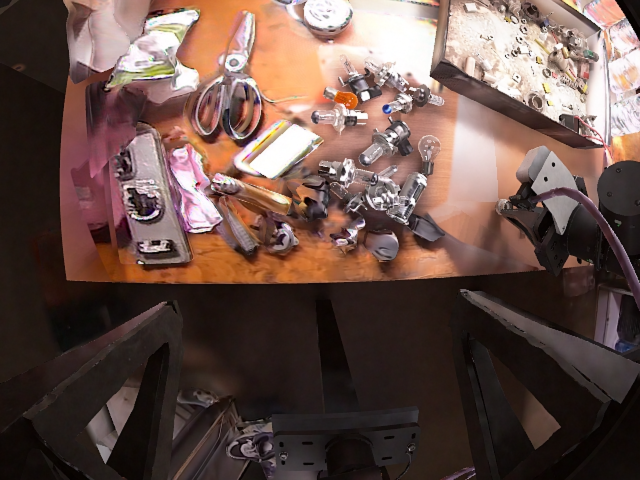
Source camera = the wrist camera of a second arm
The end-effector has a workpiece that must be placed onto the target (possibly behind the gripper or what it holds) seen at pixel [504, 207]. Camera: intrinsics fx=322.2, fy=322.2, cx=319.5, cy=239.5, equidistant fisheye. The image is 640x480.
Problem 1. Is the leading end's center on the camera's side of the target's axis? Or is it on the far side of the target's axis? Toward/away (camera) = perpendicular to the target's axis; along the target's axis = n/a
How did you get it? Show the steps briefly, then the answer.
Leading end at [505, 207], target at [504, 207]
Gap along the axis ≈ 7.0 mm
Pushed straight on, it lands at [502, 207]
Its miss has a component of 2.0 px towards the camera
Scale that way ≈ 0.58 px/mm
Offset = 2.0 / 0.58 = 3.4 mm
=> Camera's side
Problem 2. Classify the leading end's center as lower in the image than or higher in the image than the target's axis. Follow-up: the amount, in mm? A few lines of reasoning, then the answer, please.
Leading end at [505, 207], target at [504, 207]
Gap along the axis ≈ 7.0 mm
Pushed straight on, it lands at [502, 207]
Its miss has a component of 0.5 px down in the image
Scale that way ≈ 0.74 px/mm
Offset = 0.5 / 0.74 = 0.7 mm
=> Lower, 0.7 mm
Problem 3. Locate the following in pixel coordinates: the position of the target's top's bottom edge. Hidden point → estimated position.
[505, 215]
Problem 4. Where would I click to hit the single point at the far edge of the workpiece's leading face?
[510, 207]
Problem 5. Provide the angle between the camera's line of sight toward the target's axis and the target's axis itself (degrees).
35°
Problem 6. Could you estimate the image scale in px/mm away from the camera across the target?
0.6
